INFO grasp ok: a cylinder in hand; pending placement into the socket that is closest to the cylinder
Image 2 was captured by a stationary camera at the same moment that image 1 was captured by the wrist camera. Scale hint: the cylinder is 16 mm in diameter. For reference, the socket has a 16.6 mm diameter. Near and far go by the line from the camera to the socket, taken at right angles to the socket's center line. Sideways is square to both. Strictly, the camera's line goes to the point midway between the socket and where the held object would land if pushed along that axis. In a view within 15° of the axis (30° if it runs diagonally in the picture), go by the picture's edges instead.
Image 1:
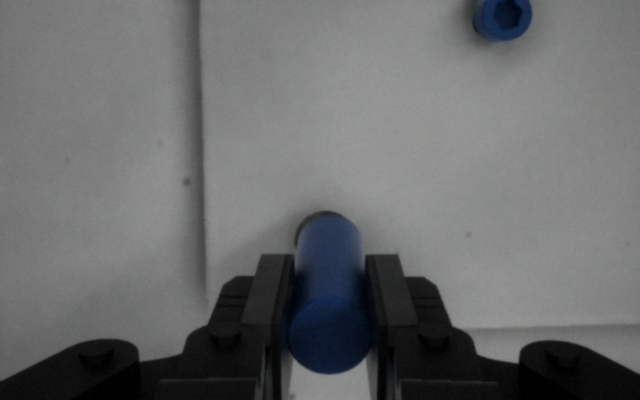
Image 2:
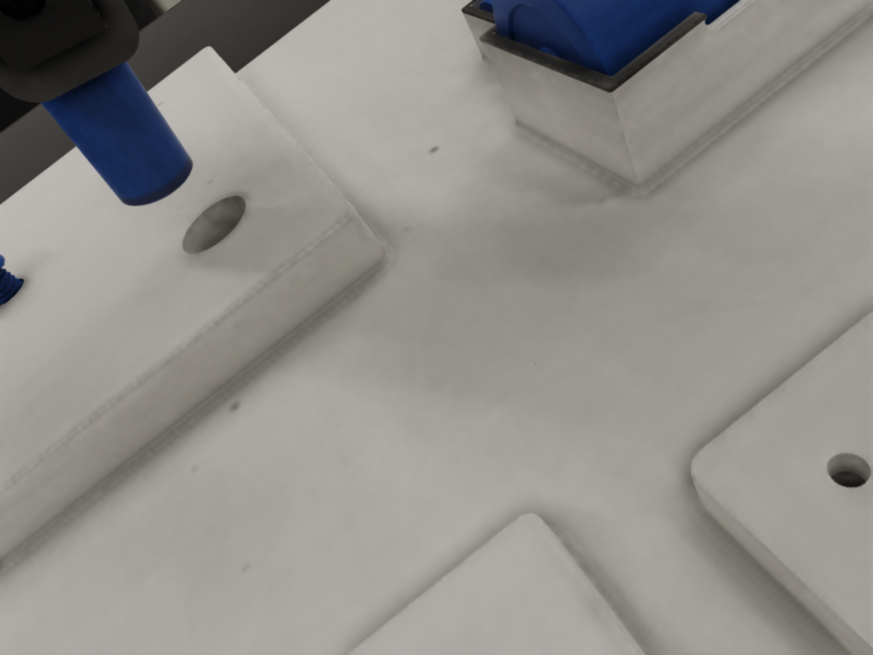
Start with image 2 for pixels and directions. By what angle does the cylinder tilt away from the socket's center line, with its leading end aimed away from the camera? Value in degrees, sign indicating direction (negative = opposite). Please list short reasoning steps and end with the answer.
If it were straight, the cylinder would be seen about 71° from end-on
It's seen about 65° from end-on
Its rear end leans 71 - 65 = 6° closer to the camera, so its leading end points farther from the camera
Answer: 6
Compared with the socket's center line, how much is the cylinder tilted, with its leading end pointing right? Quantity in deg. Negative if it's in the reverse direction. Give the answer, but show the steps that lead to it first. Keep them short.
Leading end at [157, 181]
20 mm back along its center line: [91, 91]
If it were straight, that would be at [74, 98]
The difference has a component of 16.7 px right
At about 5.68 px/mm, that's 16.7 / 5.68 = 2.9 mm
Its rear end leans asin(2.9 / 20) = 8° that way, so its leading end points left
Answer: -8
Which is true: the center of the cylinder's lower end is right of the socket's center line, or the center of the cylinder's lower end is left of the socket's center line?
left
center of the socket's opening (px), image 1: [325, 242]
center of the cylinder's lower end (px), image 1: [330, 244]
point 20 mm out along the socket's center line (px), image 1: [332, 256]
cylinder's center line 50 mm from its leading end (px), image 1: [329, 336]
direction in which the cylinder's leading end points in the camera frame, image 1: [0.01, -0.28, 0.96]
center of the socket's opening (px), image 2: [213, 223]
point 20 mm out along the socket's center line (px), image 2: [143, 152]
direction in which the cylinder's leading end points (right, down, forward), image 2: [0.26, 0.62, 0.74]
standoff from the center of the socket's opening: 14.1 mm
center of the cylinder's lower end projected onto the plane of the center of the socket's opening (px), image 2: [206, 229]
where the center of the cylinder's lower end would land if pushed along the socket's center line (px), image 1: [325, 234]
